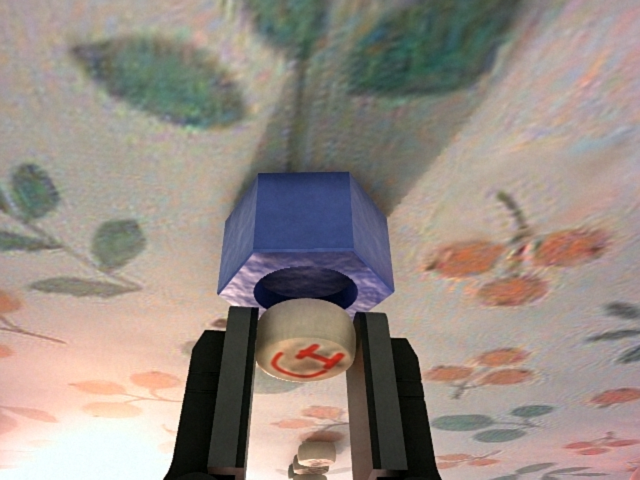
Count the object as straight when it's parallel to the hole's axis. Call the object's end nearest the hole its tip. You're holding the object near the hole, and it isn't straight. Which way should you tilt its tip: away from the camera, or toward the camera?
toward
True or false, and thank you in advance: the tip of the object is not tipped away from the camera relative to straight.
False
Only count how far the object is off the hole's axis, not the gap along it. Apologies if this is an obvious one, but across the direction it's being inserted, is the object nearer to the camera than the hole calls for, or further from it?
further
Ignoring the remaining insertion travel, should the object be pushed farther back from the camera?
No.
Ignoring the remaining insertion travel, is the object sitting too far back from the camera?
Yes.
